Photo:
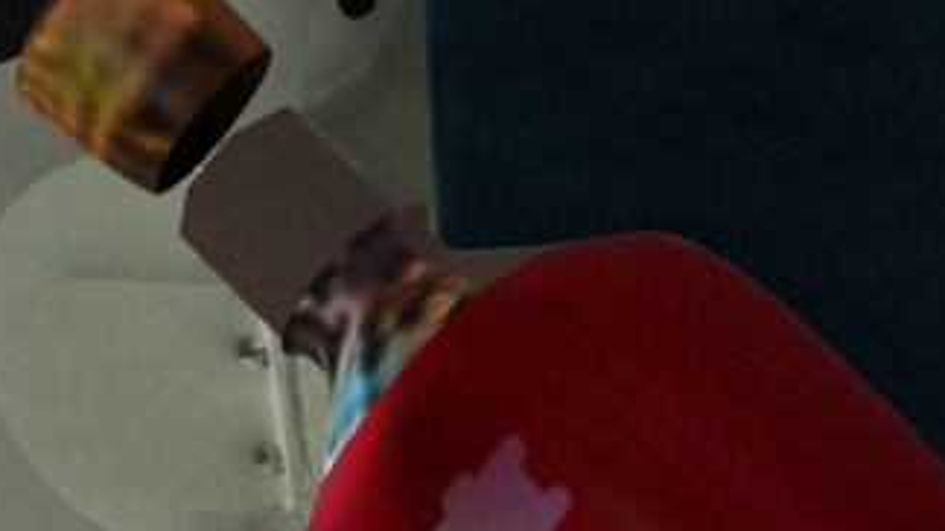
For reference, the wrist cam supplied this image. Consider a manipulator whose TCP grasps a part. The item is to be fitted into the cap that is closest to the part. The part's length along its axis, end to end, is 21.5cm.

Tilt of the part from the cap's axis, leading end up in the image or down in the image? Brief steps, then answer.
Leading end at [246, 176]
50 mm back along its center line: [502, 426]
If it were straight, that would be at [522, 402]
The difference has a component of 29.1 px down in the image
At about 7.38 px/mm, that's 29.1 / 7.38 = 3.9 mm
Its tail end leans asin(3.9 / 50) = 4° that way, so its leading end points up in the image
Final answer: Up
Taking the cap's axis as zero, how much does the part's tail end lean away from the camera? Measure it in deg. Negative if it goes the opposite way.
-17
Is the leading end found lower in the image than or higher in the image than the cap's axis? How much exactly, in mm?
Lower, 2.9 mm
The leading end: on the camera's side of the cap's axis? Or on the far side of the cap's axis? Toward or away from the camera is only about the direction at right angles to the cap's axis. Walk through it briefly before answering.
Leading end at [246, 176], cap at [212, 123]
Gap along the axis ≈ 10.1 mm
Pushed straight in, it lands at [189, 130]
Its miss has a component of 13.3 px towards the camera
Scale that way ≈ 1.4 px/mm
Offset = 13.3 / 1.4 = 9.5 mm
Final answer: Camera's side
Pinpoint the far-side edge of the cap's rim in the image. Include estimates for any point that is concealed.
[225, 133]
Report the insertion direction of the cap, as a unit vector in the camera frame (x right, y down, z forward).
[-0.77, -0.63, -0.05]
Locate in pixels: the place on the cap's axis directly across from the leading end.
[266, 166]
